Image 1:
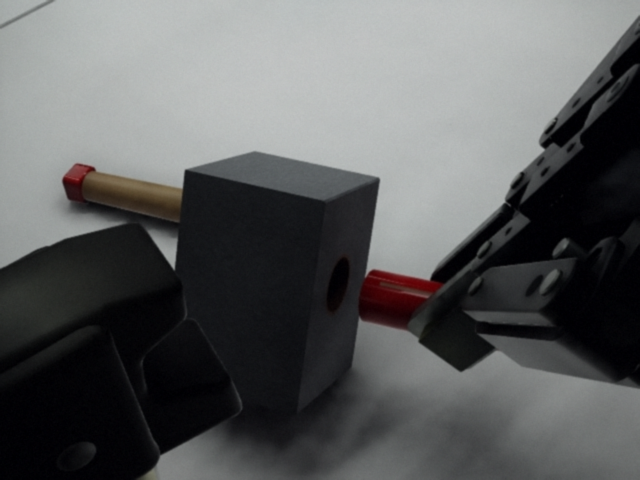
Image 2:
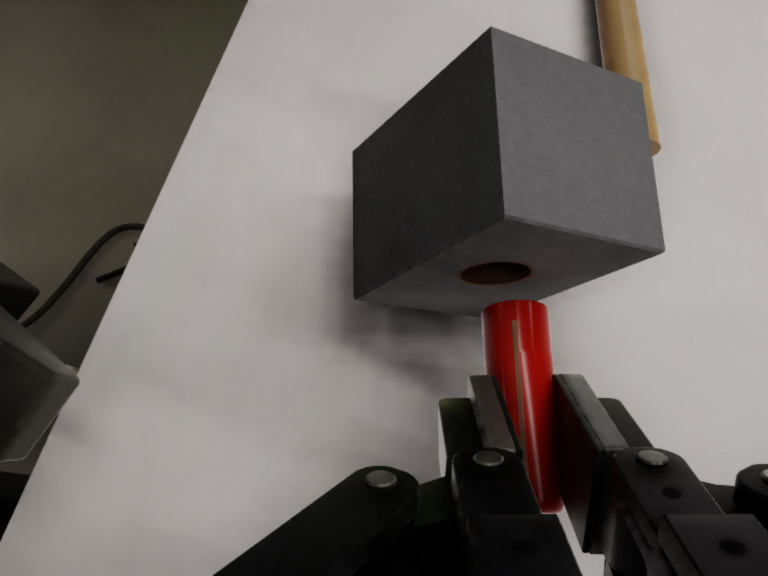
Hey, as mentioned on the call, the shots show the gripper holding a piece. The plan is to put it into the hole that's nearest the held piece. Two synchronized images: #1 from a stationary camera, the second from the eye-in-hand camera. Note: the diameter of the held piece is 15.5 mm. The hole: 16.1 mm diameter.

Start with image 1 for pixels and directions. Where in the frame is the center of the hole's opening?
(338, 284)
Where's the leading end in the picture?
(368, 295)
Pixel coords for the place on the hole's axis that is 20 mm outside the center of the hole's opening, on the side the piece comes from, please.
(405, 301)
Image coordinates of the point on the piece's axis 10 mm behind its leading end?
(401, 302)
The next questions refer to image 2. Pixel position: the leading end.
(514, 310)
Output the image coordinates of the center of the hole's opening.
(495, 273)
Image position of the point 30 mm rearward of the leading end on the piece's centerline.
(524, 438)
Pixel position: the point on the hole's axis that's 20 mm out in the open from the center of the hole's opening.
(501, 359)
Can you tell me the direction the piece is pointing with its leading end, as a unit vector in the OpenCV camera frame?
[-0.01, -0.93, 0.36]
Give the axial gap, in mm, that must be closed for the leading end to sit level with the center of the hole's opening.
7.0 mm
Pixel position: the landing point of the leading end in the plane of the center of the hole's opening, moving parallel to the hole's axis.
(512, 282)
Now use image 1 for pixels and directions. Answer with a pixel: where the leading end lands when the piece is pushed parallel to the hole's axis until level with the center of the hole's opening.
(346, 289)
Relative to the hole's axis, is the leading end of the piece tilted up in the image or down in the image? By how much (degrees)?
Down, 2 deg
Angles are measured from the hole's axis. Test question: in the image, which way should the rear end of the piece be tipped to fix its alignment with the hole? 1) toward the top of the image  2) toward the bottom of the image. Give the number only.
2
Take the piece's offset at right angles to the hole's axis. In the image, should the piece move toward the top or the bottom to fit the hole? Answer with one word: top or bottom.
top
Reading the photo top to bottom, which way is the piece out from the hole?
Toward the bottom
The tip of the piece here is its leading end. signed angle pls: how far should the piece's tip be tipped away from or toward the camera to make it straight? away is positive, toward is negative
-3°
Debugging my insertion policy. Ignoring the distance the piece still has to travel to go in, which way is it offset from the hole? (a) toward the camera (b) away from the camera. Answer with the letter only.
b
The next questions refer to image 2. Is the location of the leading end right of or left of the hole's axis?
Right
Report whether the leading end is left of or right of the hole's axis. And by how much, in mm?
Right, 3.6 mm
